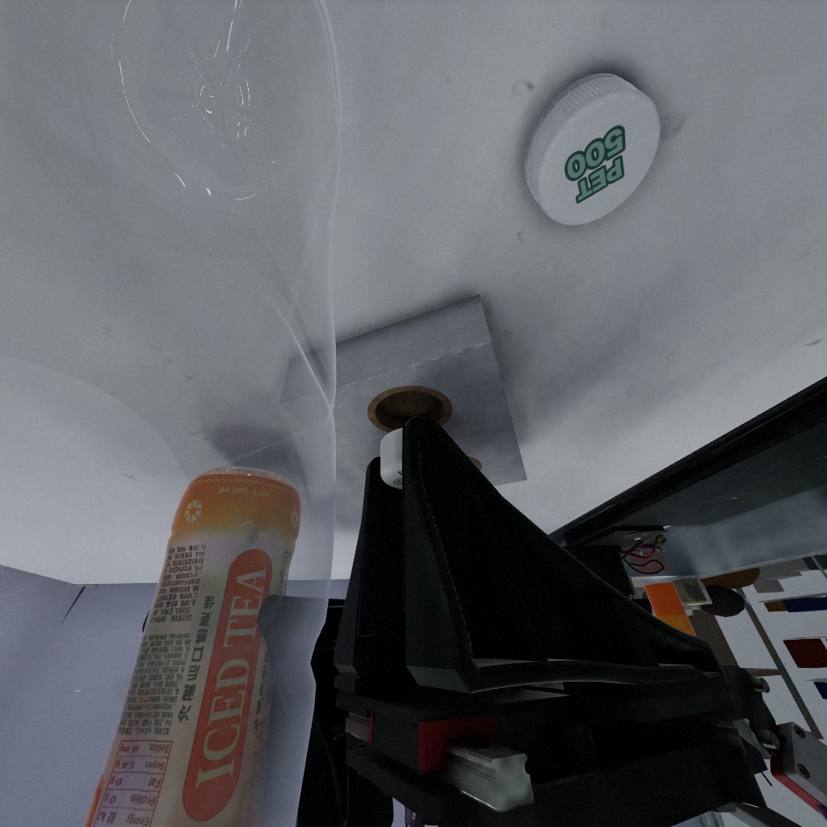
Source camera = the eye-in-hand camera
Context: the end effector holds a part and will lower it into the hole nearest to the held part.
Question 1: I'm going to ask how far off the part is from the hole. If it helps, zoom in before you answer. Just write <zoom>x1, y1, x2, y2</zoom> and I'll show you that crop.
<zoom>340, 340, 500, 500</zoom>
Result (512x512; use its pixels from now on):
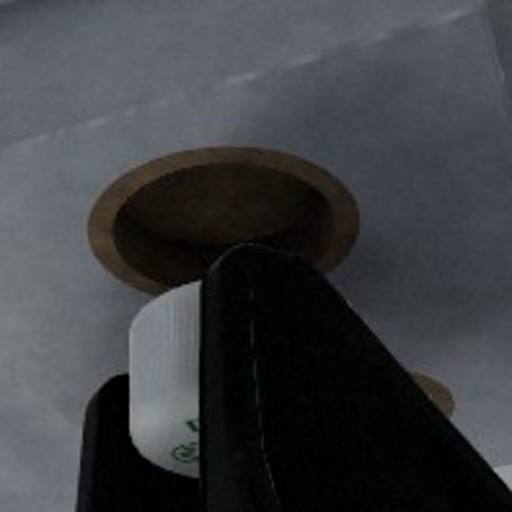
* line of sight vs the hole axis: 55 degrees
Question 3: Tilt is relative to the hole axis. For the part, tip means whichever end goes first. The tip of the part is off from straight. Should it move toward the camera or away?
away
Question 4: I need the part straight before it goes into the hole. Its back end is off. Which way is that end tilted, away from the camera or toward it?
Away from the camera.
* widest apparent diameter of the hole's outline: 224 px
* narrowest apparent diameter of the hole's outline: 129 px
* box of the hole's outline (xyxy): [112, 163, 335, 293]
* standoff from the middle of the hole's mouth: 16 mm
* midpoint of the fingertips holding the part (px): (258, 355)
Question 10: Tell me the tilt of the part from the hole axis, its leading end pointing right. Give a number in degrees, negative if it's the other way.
+1
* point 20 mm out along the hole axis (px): (230, 359)
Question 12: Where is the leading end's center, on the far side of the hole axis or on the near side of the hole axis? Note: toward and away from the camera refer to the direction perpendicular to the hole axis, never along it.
far side
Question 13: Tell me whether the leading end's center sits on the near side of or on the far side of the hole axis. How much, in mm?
1 mm to the far side
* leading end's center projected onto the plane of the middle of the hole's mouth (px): (239, 237)
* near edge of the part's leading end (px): (242, 274)
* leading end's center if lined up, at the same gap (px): (228, 331)
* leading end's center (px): (245, 334)
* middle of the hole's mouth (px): (224, 233)
